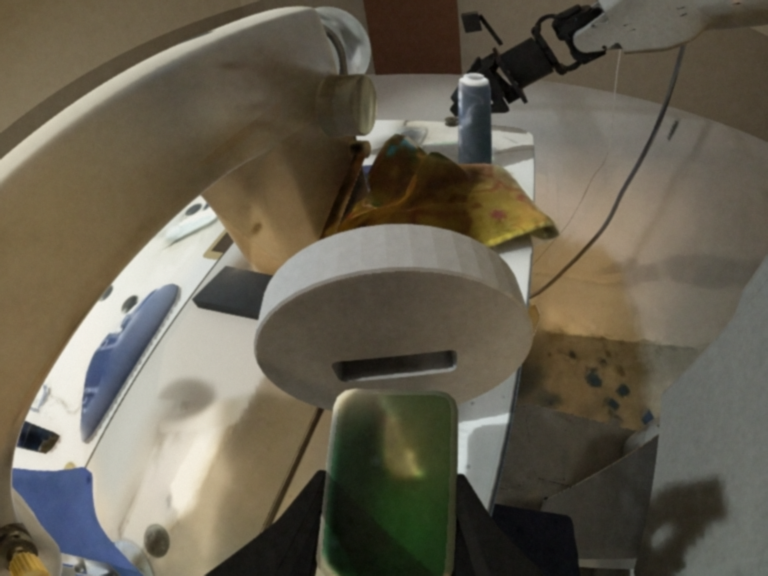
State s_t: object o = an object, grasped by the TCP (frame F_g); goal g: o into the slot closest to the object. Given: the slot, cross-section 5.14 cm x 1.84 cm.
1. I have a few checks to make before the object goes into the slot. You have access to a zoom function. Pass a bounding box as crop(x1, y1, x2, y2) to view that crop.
crop(250, 246, 580, 576)
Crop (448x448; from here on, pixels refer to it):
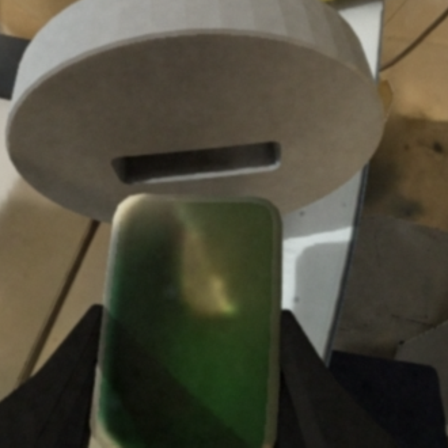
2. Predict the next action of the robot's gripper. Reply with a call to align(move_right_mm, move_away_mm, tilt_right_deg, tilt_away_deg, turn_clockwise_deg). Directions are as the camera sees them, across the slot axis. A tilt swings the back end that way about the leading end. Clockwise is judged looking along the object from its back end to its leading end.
align(-0.1, -0.2, 7, -7, 0)
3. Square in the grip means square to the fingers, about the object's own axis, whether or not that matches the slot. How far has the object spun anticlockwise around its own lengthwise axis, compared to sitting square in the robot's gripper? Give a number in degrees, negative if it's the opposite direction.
7
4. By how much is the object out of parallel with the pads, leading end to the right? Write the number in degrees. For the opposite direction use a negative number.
0
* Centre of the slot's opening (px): (197, 165)
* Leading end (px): (199, 199)
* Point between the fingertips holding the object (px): (189, 321)
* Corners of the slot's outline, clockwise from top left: (107, 157), (282, 139), (280, 169), (122, 185)
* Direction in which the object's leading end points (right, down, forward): [0.07, -0.83, 0.56]
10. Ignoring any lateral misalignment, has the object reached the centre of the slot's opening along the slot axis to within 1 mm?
No
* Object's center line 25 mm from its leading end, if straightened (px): (204, 281)
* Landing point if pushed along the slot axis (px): (197, 165)
